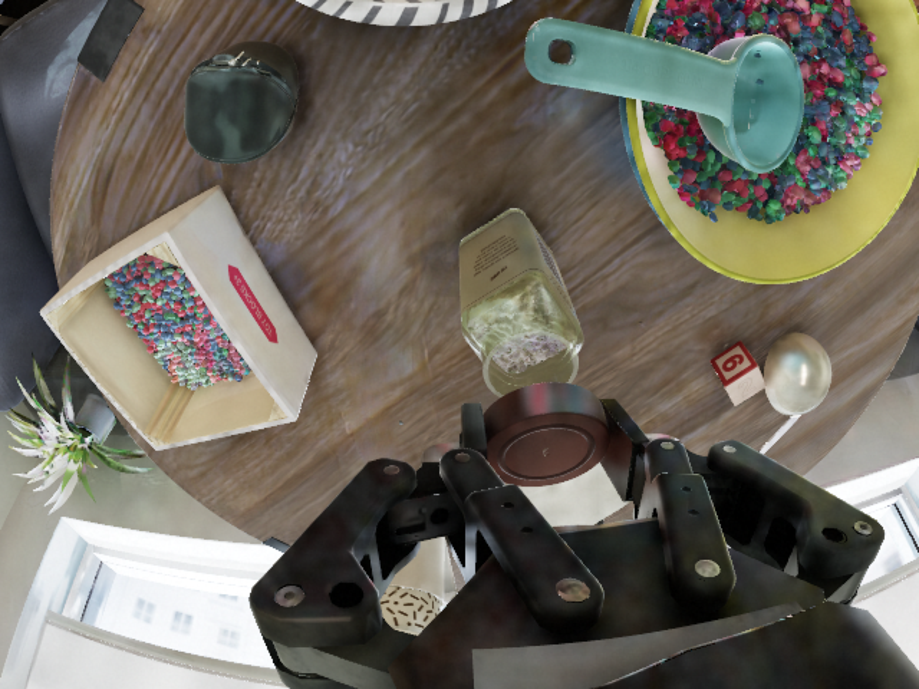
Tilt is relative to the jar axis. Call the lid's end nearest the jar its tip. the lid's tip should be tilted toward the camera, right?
no
